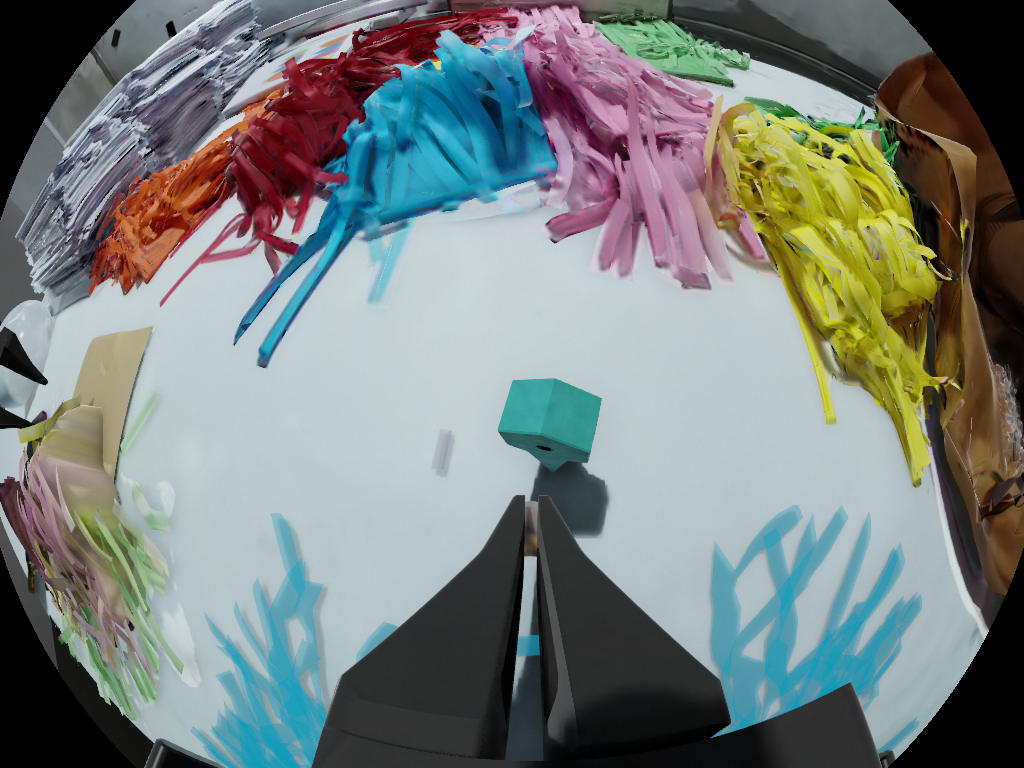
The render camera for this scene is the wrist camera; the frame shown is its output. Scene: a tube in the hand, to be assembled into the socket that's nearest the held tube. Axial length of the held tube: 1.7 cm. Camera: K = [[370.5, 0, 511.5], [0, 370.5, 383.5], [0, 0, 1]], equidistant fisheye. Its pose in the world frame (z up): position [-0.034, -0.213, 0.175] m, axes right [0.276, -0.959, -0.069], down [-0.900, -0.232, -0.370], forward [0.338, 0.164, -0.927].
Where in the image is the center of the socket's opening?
[544, 448]
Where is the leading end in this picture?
[531, 502]
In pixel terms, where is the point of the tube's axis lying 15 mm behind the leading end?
[530, 550]
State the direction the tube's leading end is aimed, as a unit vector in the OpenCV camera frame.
[0.04, -0.87, 0.50]
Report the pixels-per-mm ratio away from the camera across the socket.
0.7
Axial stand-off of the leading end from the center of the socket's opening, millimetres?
16.3 mm
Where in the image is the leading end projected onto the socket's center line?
[530, 501]
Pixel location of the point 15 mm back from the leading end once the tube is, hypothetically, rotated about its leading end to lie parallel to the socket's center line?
[518, 548]
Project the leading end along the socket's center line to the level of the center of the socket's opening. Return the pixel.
[545, 453]
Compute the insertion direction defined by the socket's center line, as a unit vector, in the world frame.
[1.00, 0.00, 0.00]
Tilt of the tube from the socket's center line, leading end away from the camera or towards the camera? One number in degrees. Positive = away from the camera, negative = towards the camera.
9
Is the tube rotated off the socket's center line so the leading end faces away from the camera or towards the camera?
away
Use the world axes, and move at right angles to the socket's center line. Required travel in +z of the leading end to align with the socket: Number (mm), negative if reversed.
6.8
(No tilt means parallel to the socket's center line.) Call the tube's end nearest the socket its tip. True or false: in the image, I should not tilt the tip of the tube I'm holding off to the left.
True
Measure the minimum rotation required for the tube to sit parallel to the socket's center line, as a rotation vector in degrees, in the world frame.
[0, -8, -14]
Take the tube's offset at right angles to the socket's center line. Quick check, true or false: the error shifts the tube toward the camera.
False
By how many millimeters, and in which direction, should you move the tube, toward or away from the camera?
6.8 mm toward the camera
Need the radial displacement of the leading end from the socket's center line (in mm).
6.8 mm
